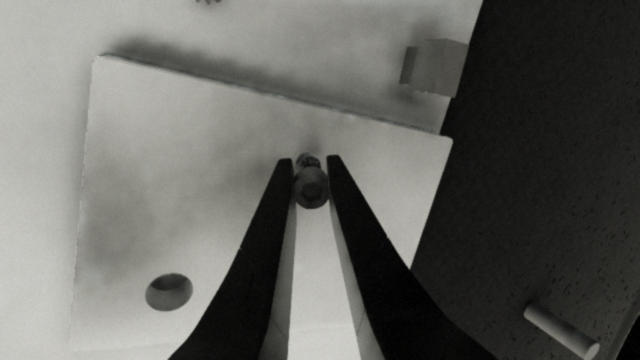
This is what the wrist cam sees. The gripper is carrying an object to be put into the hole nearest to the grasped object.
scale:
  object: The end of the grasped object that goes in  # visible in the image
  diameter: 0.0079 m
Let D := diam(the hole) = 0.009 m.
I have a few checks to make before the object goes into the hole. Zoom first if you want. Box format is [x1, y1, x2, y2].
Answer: [270, 110, 390, 230]
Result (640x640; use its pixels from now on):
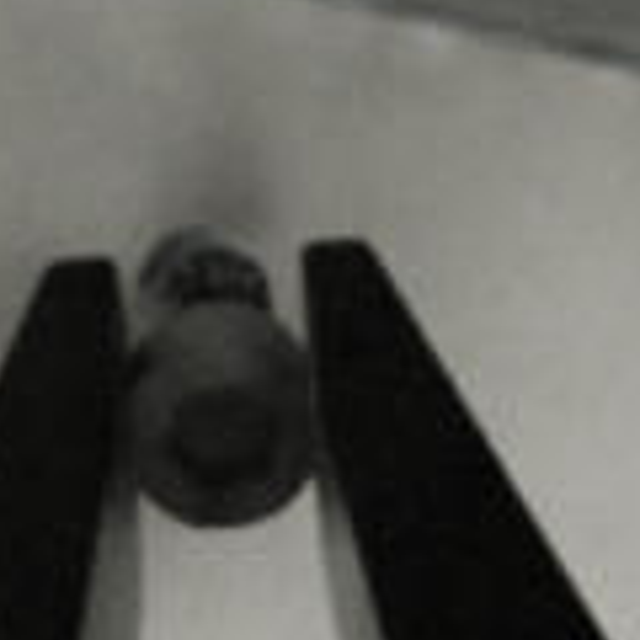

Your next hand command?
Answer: Tilt the object's tail end 22° right, pivoting on its leading end. Then guide it straight in.
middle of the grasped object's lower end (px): [217, 296]
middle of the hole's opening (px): [195, 283]
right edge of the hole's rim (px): [249, 276]
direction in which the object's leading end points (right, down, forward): [-0.03, -0.34, 0.94]
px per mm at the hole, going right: 12.3
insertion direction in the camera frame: [-0.41, -0.32, 0.86]
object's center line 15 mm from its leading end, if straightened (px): [303, 358]
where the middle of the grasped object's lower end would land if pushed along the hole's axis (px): [200, 283]
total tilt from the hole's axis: 22°
